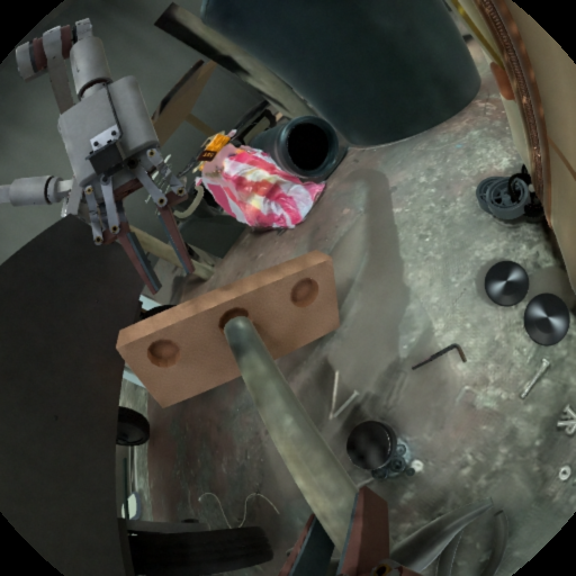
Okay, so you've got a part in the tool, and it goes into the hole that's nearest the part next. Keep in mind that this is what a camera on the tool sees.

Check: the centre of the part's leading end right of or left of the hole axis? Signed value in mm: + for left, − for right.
0.1

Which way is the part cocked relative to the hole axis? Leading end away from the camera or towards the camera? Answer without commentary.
towards

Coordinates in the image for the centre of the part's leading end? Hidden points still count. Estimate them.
(237, 326)

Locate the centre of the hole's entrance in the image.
(235, 323)

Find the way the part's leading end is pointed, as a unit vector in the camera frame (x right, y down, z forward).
[-0.43, -0.55, 0.72]

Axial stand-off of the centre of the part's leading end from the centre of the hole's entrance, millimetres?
6.3 mm

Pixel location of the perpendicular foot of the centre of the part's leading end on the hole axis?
(237, 326)

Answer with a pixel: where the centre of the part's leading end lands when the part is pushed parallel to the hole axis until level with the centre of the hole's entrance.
(235, 323)

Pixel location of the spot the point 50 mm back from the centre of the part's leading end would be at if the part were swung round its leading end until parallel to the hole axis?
(255, 359)
